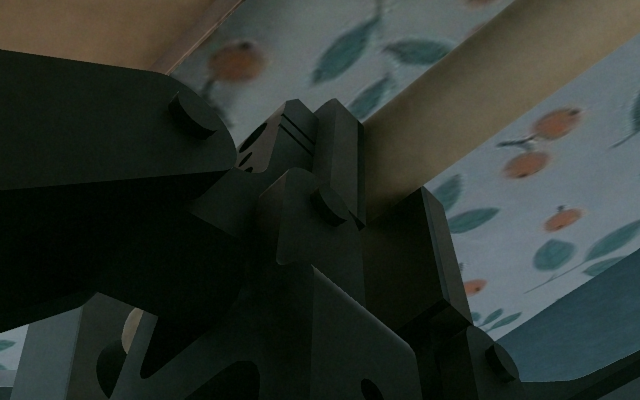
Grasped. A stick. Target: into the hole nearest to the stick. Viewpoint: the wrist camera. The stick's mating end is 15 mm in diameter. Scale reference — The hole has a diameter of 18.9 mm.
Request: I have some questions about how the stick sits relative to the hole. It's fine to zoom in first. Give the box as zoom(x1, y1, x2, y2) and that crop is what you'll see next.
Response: zoom(20, 230, 190, 400)
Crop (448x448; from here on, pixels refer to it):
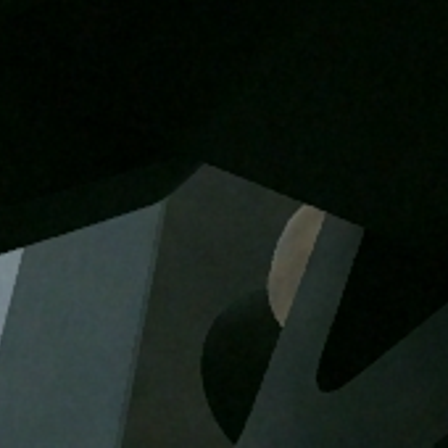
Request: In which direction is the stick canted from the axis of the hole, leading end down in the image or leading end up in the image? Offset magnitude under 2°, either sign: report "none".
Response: none
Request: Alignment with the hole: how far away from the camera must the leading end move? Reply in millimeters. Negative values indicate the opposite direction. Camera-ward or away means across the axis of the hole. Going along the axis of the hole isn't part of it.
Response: 3.3
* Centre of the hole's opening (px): (293, 381)
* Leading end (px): (318, 298)
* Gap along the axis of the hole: 12.8 mm
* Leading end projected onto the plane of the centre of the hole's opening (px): (240, 360)
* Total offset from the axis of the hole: 5.6 mm
